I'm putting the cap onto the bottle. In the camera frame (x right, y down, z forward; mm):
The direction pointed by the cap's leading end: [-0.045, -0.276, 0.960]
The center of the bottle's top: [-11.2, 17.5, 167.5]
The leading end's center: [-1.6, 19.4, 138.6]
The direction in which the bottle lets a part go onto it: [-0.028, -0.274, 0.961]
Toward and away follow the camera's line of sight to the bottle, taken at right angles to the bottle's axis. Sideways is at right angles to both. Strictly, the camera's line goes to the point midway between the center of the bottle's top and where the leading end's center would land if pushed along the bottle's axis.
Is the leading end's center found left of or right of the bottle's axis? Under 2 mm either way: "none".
right
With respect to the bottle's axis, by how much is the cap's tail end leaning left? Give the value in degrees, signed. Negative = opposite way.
-1
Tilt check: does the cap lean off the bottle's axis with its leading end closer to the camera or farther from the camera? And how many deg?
0°
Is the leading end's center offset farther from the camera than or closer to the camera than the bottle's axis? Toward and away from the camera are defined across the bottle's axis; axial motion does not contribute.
closer
